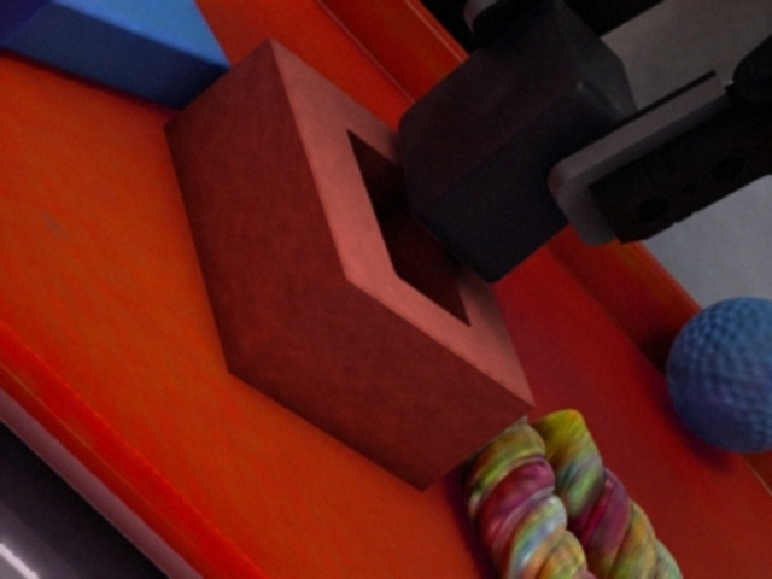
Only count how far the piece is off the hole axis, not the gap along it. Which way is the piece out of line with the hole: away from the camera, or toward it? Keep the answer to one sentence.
It is out of line away from the camera.
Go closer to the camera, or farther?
Closer.
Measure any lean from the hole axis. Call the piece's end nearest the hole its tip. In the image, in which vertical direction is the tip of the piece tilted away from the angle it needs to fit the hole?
Down
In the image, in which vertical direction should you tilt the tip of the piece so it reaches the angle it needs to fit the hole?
Up
